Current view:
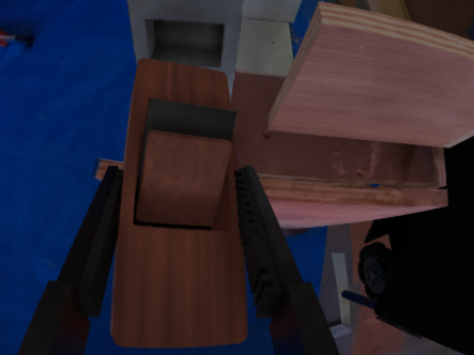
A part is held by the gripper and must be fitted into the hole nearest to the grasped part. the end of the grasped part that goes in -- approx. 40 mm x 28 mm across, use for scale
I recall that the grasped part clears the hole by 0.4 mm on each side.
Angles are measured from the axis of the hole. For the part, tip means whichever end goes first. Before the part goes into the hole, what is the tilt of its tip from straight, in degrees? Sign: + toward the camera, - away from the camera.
+3°
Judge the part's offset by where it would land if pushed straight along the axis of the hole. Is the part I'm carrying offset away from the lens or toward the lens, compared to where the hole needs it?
It's offset away from the lens.
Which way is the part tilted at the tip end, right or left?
Left
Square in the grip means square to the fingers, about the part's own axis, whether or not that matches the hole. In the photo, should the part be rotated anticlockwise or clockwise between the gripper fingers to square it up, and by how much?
It should be rotated 14° anticlockwise between the fingers.
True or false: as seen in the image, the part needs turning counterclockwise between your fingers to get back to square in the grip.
True
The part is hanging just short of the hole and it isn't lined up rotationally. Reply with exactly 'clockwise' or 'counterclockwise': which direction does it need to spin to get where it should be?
counterclockwise
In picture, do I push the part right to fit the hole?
No
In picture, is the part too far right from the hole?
Yes
